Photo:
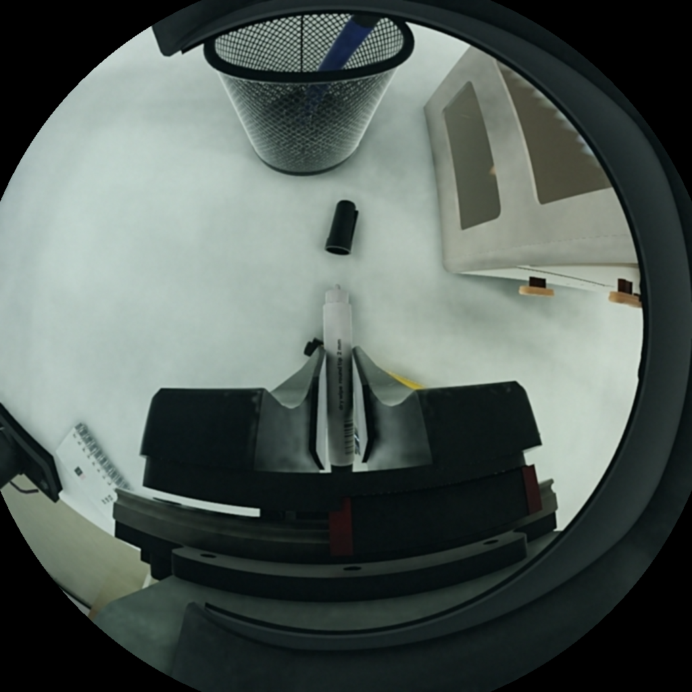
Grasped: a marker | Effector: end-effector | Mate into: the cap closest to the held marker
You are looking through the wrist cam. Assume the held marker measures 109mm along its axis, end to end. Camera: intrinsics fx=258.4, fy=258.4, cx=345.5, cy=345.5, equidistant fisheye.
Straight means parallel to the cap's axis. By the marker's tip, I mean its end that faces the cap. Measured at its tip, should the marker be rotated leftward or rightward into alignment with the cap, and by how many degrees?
Rightward, 10°
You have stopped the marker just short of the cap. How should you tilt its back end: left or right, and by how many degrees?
Left, 10°
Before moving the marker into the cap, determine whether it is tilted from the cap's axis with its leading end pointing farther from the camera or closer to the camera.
Farther
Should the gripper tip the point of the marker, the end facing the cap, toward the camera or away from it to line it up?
Toward the camera
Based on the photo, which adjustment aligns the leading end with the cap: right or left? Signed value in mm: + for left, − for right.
3.1
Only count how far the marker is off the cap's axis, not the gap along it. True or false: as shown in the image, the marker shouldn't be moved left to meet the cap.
False
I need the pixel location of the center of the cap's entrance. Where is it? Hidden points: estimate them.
(337, 251)
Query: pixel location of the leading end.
(337, 284)
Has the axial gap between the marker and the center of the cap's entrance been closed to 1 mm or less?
No
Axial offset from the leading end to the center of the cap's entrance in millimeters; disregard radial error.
20.6 mm
